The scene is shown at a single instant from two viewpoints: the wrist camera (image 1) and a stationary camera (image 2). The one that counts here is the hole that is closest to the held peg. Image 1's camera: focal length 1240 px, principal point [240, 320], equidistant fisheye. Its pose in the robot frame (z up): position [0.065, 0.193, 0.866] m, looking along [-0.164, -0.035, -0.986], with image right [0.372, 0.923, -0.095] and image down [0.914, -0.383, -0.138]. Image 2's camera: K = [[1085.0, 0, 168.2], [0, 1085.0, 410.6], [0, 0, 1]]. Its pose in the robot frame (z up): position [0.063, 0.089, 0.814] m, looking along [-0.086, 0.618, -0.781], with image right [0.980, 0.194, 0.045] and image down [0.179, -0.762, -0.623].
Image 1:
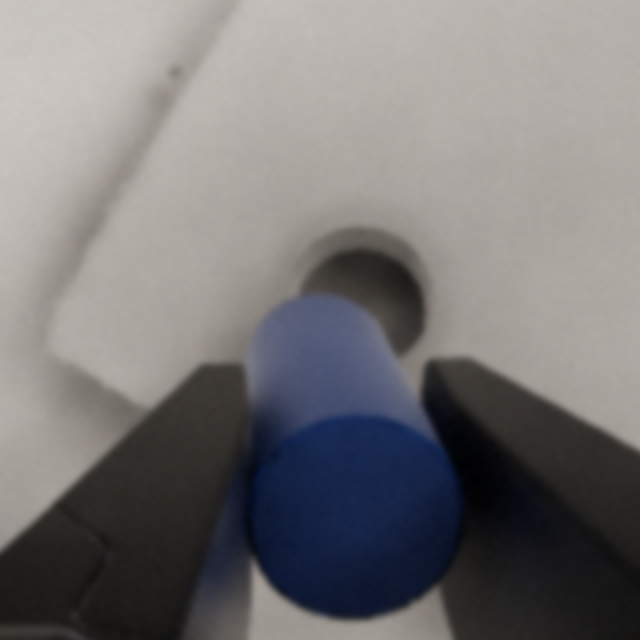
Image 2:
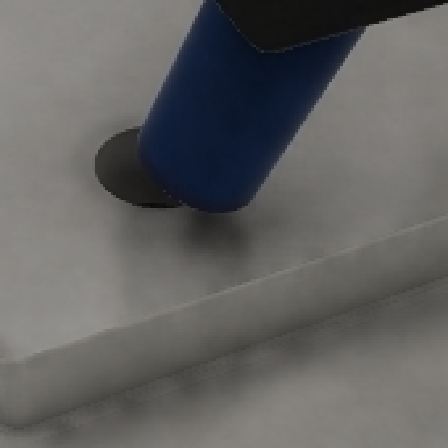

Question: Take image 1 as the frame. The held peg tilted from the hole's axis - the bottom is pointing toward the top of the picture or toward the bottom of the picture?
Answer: up
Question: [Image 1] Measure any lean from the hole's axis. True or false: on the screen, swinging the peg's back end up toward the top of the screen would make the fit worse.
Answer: False
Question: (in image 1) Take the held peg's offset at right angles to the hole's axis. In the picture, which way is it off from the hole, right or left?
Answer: left
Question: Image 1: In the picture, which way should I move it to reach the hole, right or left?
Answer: right
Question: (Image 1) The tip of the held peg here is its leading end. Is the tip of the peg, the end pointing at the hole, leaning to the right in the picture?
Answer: No
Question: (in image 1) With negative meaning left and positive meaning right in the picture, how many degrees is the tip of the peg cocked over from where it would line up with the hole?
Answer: -5°
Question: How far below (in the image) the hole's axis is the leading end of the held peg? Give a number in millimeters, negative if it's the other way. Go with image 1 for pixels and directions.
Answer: 9
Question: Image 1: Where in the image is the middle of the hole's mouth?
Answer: [360, 297]
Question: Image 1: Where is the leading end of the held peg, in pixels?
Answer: [318, 363]
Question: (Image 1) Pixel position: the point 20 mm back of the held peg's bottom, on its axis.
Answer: [330, 412]
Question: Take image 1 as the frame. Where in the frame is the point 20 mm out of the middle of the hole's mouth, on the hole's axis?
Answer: [360, 266]
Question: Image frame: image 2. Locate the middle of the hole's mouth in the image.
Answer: [158, 165]
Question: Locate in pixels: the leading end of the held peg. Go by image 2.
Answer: [197, 164]
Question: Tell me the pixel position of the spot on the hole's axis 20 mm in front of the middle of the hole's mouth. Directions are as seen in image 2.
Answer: [164, 29]
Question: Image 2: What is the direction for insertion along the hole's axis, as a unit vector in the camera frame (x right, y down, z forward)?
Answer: [-0.04, 0.62, 0.78]
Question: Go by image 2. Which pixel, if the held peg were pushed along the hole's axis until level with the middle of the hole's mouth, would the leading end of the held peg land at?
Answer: [193, 210]
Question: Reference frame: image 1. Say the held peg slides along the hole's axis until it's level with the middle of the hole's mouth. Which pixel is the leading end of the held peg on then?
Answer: [320, 369]
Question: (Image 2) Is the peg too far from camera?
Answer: No
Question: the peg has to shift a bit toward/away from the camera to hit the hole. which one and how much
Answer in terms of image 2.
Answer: away, 8 mm
